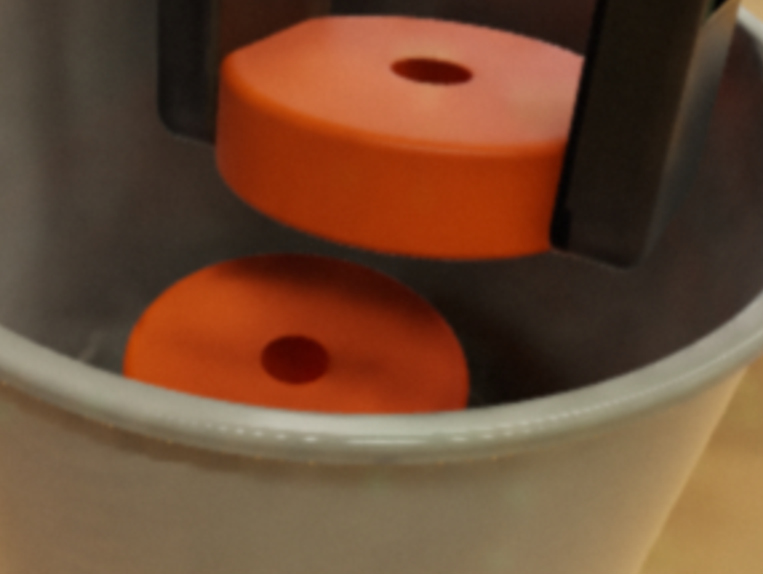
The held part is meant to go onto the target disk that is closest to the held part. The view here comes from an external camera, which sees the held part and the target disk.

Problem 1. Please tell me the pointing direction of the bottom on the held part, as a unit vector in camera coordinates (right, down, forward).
[-0.07, 0.89, 0.46]
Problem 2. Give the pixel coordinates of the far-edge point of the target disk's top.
[312, 249]
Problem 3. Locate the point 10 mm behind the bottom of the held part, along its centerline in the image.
[427, 70]
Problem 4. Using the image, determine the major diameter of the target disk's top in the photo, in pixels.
349
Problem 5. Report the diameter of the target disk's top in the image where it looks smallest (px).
245
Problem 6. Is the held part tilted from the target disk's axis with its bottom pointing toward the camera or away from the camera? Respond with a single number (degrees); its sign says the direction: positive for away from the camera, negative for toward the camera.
-13
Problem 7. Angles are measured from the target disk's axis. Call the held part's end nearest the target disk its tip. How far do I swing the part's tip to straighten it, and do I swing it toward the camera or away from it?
13°, away from the camera
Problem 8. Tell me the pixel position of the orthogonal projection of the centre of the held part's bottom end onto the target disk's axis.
[310, 167]
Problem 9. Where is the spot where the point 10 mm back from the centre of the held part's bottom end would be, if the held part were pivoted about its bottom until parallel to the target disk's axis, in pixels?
[426, 81]
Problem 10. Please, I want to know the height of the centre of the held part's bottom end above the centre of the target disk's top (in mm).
25.0
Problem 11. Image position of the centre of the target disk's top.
[296, 359]
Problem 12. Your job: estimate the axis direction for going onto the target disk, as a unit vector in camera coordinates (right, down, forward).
[-0.04, 0.76, 0.65]
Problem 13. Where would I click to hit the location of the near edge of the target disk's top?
[276, 495]
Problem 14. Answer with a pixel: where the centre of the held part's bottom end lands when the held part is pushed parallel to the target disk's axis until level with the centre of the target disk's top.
[386, 365]
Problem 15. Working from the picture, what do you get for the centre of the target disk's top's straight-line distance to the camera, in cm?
12.9 cm
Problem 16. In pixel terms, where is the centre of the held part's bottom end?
[413, 174]
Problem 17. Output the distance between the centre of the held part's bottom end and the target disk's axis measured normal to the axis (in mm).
9.5
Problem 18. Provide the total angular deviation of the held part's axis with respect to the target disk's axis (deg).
13
